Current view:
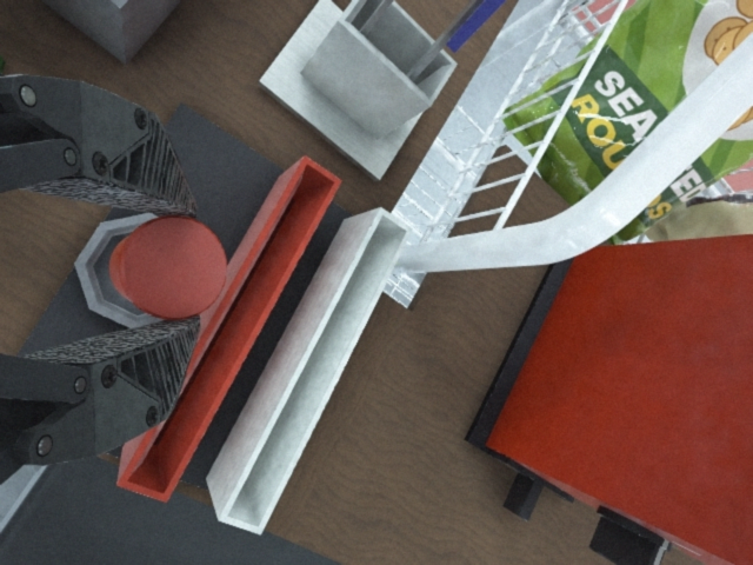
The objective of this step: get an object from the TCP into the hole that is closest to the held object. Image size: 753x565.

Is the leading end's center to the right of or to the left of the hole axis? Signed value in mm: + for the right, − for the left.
3.0
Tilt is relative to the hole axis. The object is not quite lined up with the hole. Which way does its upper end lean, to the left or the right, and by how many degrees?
To the right, 17°
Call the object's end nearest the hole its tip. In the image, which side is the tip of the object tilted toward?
Left
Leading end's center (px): (150, 268)
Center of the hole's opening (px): (143, 270)
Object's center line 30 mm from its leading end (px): (174, 267)
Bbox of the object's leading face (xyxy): [108, 230, 187, 305]
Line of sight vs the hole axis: 1 deg
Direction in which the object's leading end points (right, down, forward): [-0.66, -0.02, 0.75]
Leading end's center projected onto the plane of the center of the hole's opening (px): (149, 270)
